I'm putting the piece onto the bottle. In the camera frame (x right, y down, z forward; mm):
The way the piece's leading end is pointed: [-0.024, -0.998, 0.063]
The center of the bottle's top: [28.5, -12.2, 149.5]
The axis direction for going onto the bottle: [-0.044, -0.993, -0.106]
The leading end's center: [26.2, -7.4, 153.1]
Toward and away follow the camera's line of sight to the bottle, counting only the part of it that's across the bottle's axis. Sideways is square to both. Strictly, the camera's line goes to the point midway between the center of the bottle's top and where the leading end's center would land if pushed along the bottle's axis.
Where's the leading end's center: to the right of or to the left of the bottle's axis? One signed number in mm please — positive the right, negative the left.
-3.0
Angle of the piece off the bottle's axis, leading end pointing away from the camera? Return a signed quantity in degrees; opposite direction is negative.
10
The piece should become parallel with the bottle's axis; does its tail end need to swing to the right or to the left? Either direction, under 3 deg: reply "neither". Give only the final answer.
neither
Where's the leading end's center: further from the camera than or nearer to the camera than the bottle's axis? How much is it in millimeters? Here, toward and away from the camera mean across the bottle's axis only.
Further, 2.6 mm
